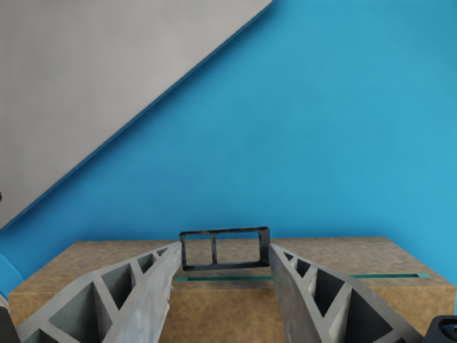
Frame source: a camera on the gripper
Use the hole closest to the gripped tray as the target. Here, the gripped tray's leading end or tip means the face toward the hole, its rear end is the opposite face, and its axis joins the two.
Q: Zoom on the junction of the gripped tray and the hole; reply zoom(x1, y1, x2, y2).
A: zoom(100, 140, 300, 340)
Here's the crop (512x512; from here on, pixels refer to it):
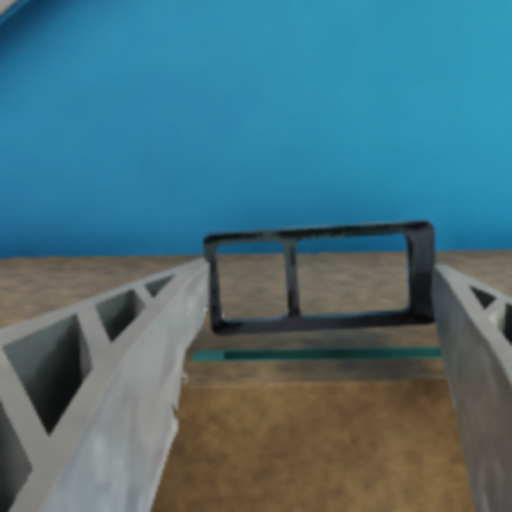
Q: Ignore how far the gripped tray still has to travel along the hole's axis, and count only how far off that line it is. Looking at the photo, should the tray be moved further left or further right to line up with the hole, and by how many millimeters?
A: Further right, 2.1 mm
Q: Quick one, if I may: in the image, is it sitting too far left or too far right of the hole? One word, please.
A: left
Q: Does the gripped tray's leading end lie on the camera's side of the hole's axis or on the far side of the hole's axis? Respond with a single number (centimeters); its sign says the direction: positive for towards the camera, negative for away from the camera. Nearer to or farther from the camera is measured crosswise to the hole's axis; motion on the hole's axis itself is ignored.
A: 0.05
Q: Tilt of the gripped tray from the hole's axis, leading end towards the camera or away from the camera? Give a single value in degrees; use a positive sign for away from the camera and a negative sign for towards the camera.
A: -1
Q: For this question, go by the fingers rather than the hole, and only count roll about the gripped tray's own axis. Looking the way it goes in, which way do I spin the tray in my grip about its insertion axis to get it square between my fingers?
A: Clockwise
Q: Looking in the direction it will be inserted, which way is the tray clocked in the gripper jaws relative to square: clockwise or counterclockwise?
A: Counterclockwise
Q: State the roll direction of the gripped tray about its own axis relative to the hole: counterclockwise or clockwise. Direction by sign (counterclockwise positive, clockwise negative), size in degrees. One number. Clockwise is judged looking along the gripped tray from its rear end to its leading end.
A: 6
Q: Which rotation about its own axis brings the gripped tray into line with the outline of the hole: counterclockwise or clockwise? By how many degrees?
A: Clockwise, 6°
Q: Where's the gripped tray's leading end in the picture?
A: (325, 328)
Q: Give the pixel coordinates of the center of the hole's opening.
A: (341, 353)
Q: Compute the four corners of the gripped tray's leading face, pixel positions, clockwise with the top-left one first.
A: (211, 331), (434, 320), (436, 324), (211, 336)
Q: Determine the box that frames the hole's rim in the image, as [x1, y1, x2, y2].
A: [221, 347, 460, 360]
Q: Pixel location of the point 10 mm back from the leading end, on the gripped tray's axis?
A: (324, 256)
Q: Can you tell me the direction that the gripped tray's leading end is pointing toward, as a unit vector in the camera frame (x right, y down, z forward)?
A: [0.01, 0.99, 0.12]
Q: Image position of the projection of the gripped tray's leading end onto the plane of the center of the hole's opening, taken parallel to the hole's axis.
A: (325, 355)
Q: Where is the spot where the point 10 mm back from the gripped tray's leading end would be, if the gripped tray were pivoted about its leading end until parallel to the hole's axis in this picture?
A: (324, 256)
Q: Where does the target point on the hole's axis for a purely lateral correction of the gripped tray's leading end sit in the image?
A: (340, 326)
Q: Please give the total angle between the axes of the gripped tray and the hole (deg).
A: 1°
